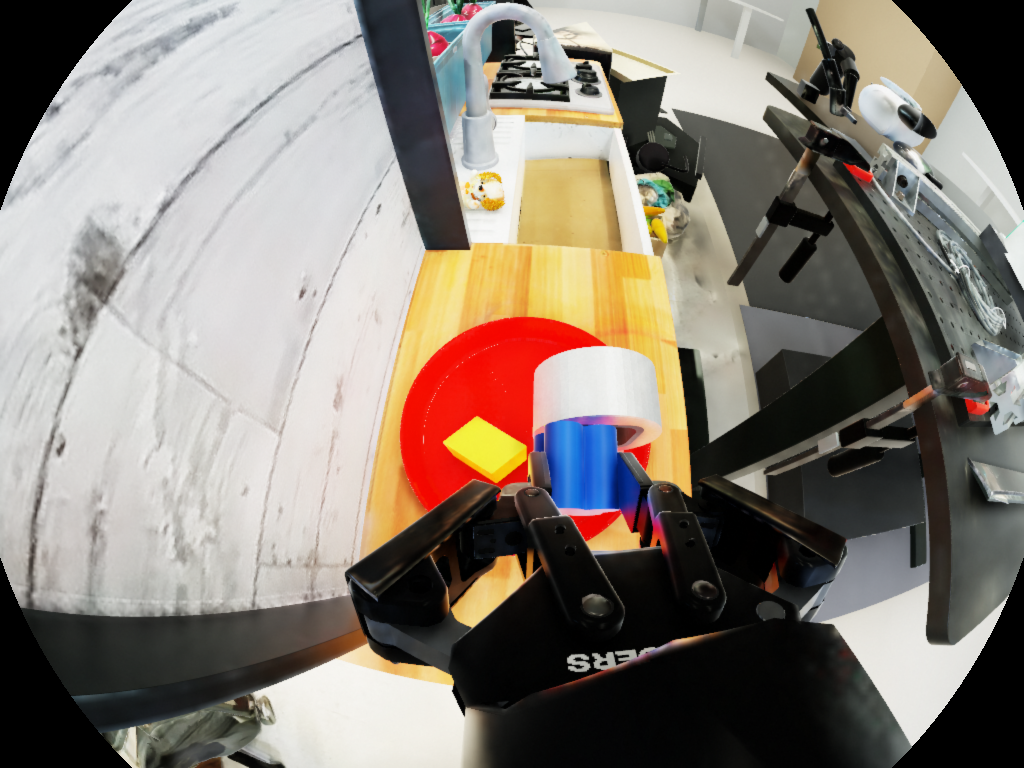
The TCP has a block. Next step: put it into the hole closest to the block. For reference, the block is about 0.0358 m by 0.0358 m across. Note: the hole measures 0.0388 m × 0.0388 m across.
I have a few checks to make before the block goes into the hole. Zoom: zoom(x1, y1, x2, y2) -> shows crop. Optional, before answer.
zoom(470, 350, 680, 560)
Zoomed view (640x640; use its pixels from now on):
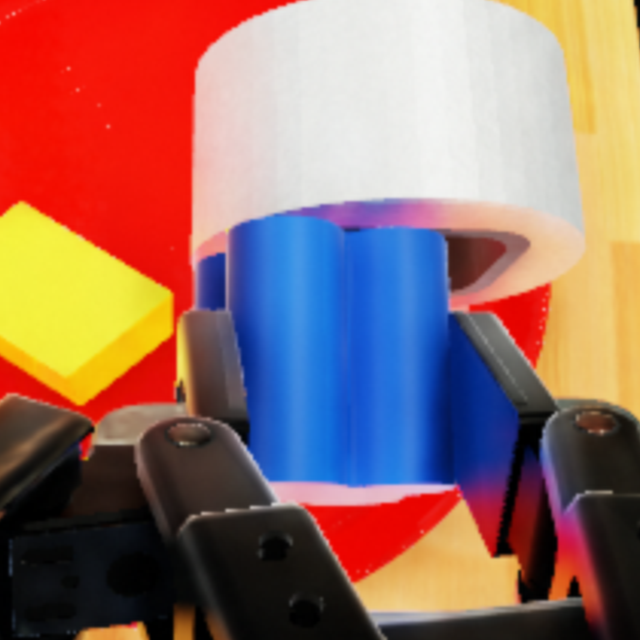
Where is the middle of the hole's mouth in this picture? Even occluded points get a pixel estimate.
x=388, y=267
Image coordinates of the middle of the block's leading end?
x=317, y=255
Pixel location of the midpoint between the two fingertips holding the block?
x=333, y=365
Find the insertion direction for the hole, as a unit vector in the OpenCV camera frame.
[0.04, -0.91, 0.41]
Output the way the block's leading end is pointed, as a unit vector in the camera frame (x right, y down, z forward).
[0.04, -0.91, 0.42]
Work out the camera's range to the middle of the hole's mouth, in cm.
21.1 cm
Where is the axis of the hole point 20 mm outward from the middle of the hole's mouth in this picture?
x=391, y=374
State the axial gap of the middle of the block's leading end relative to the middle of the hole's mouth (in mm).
4.8 mm
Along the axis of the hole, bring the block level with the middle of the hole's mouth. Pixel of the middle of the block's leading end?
x=316, y=226
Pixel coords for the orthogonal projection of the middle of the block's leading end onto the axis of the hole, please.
x=389, y=292
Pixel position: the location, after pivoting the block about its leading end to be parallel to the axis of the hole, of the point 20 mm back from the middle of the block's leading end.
x=318, y=376
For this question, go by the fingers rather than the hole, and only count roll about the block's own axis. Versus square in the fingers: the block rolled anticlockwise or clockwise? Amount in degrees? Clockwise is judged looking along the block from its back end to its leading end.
clockwise, 13°
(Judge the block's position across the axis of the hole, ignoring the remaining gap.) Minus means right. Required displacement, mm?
-12.3 mm
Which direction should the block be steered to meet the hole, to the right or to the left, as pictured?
It should be steered to the right.
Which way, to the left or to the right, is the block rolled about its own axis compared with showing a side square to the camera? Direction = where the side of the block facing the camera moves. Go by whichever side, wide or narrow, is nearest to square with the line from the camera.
right
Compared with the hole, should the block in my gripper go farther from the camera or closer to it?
It should go farther from the camera.
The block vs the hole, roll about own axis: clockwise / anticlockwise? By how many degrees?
clockwise, 13°
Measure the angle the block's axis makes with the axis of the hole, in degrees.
0°
